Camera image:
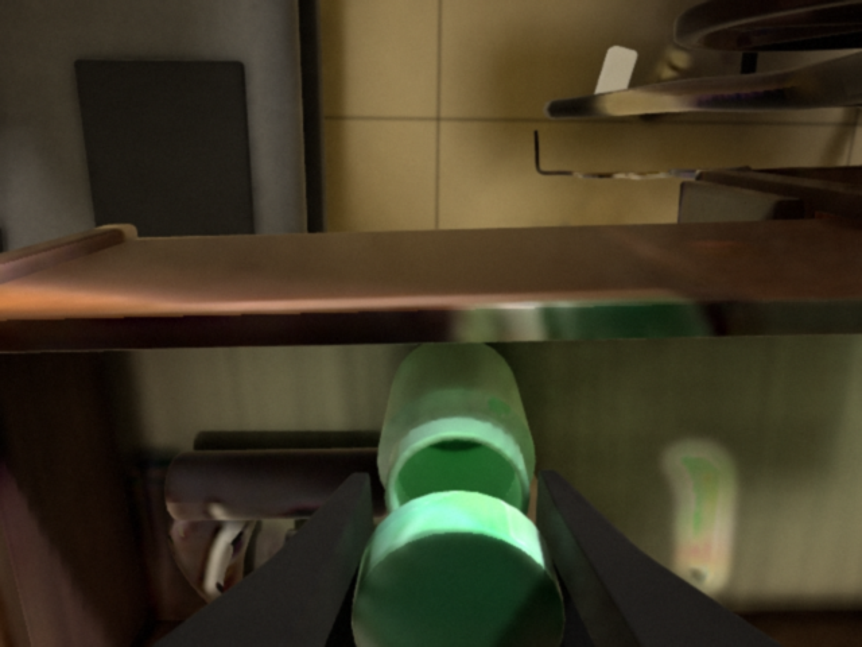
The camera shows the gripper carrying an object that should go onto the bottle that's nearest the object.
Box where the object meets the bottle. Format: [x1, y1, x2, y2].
[260, 297, 610, 647]
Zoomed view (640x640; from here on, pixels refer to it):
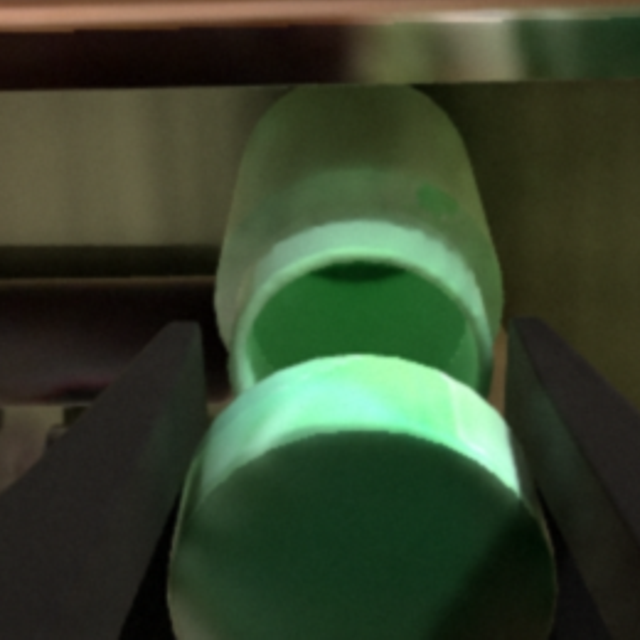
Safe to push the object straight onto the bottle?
Not yet. Move the object 5 mm toward the viewer. Then slide it straight on.
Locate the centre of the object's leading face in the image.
(358, 507)
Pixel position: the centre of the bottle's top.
(360, 371)
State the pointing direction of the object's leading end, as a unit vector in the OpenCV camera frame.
[0.01, -0.27, 0.96]
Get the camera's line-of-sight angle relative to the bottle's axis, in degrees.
31
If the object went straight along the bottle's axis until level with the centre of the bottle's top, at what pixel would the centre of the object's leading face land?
(356, 419)
